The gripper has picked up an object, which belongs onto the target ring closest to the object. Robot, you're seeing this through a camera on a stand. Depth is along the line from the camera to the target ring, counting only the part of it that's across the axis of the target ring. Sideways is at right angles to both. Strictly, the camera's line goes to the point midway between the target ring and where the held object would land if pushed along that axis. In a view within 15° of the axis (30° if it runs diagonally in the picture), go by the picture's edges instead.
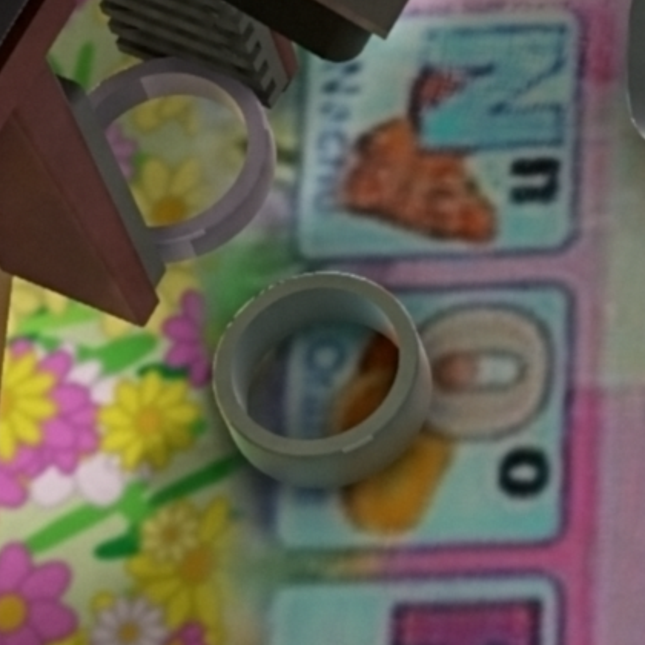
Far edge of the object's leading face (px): (134, 87)
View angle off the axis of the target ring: 30°
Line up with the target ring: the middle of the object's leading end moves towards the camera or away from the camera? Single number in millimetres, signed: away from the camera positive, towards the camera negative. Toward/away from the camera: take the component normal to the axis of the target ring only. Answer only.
-11.9
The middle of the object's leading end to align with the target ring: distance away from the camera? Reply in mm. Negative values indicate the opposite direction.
-11.9
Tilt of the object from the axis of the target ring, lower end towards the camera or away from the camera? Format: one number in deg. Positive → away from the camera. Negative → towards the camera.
0
